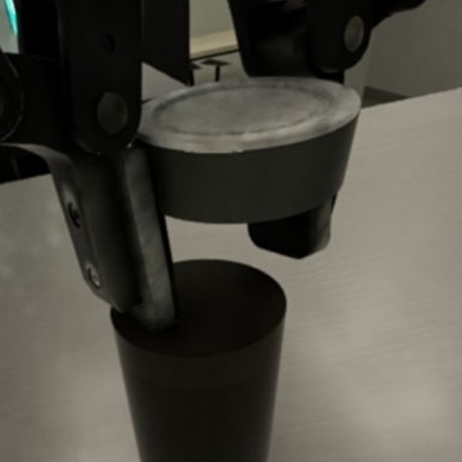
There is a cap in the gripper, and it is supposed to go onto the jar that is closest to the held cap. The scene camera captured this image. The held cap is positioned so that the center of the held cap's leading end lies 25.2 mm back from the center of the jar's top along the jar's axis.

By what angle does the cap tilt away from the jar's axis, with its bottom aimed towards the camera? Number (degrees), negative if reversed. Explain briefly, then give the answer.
If it were straight, the cap would be seen about 71° from end-on
It's seen about 68° from end-on
Its top leans 71 - 68 = 3° towards the camera, so its bottom points away from the camera
Answer: -3
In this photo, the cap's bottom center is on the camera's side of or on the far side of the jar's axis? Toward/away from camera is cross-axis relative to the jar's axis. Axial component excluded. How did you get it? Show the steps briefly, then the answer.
Bottom at x=234, y=176, jar at x=194, y=301
Gap along the axis ≈ 25.2 mm
Pushed straight on, it lands at x=232, y=283
Its miss has a component of 15.5 px away from the camera
Scale that way ≈ 2.29 px/mm
Offset = 15.5 / 2.29 = 6.8 mm
Answer: far side
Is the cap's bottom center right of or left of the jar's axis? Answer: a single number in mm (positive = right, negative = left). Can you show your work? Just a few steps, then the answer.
Bottom at x=234, y=176, jar at x=194, y=301
Gap along the axis ≈ 25.2 mm
Pushed straight on, it lands at x=232, y=283
Its miss has a component of 38.1 px right
Scale that way ≈ 4.32 px/mm
Offset = 38.1 / 4.32 = 8.8 mm
Answer: 8.8
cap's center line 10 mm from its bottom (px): x=237, y=123
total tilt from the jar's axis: 3 degrees
